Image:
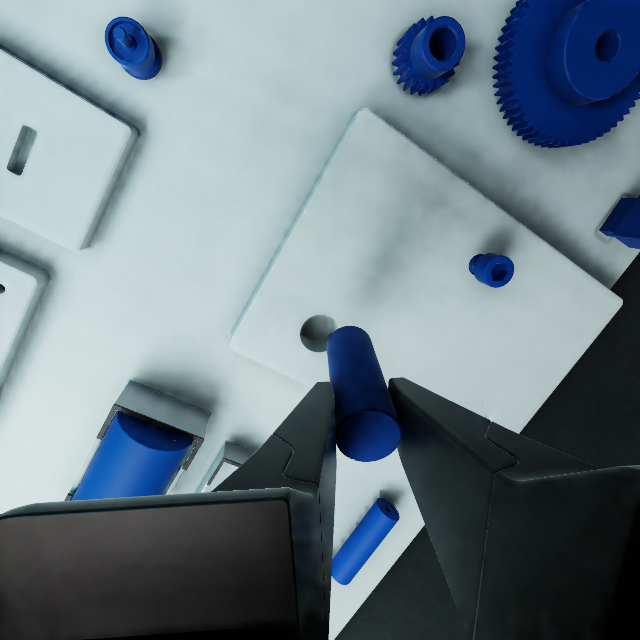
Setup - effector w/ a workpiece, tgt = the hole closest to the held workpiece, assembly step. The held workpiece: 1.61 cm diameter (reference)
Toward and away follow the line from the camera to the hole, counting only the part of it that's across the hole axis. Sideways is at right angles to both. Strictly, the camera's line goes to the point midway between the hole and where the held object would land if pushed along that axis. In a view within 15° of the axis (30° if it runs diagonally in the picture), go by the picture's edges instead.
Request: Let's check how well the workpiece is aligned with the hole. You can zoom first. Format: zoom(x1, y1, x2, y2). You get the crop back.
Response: zoom(260, 240, 510, 490)
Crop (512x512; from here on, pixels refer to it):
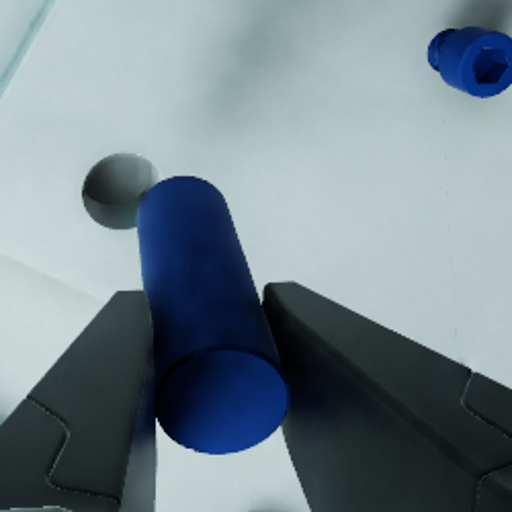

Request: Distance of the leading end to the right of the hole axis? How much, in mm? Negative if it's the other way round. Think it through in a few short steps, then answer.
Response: Leading end at [182, 216], hole at [123, 192]
Gap along the axis ≈ 25.3 mm
Pushed straight in, it lands at [155, 169]
Its miss has a component of 39.1 px to the right
Scale that way ≈ 4.88 px/mm
Offset = 39.1 / 4.88 = 8.0 mm
Answer: 8.0

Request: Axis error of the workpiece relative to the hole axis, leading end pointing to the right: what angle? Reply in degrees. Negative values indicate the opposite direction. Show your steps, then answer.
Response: Leading end at [182, 216]
30 mm back along its center line: [203, 312]
If it were straight, that would be at [228, 299]
The difference has a component of 28.7 px to the left
At about 7.18 px/mm, that's 28.7 / 7.18 = 4.0 mm
Its back end leans asin(4.0 / 30) = 8° that way, so its leading end points to the right
Answer: 8

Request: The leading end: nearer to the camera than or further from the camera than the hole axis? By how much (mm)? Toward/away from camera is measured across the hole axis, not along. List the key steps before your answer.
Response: Leading end at [182, 216], hole at [123, 192]
Gap along the axis ≈ 25.3 mm
Pushed straight in, it lands at [155, 169]
Its miss has a component of 6.8 px nearer to the camera
Scale that way ≈ 4.52 px/mm
Offset = 6.8 / 4.52 = 1.5 mm
Answer: 1.5 mm nearer
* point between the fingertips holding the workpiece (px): [192, 324]
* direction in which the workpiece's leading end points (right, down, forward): [-0.03, -0.38, 0.92]
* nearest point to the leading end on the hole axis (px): [144, 243]
